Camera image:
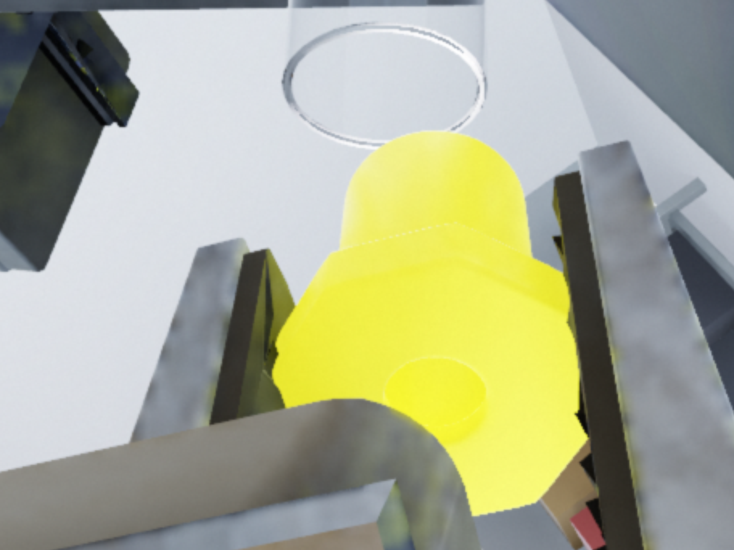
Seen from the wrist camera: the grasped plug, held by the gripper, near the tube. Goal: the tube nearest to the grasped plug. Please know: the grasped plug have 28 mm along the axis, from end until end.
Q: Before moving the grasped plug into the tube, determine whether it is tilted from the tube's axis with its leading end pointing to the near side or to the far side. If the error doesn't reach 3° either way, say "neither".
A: far side

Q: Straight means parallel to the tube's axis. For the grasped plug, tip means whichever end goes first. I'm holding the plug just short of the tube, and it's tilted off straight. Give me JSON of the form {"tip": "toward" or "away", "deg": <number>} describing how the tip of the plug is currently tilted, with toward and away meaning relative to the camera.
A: {"tip": "away", "deg": 28}

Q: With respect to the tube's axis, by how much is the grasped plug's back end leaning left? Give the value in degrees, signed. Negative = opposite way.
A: 0

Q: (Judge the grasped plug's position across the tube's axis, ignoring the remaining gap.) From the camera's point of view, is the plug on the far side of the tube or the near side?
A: The far side

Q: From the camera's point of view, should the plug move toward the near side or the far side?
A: Toward the near side.
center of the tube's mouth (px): (384,92)
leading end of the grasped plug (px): (434,208)
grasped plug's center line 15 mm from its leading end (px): (434,301)
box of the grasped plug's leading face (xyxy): [344, 128, 524, 283]
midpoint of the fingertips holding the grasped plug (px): (449,330)
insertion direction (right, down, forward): [0.05, -0.86, 0.50]
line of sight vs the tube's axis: 53°
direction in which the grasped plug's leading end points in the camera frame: [0.06, -0.53, 0.85]
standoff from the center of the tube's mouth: 11.4 mm
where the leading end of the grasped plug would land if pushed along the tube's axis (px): (435,104)
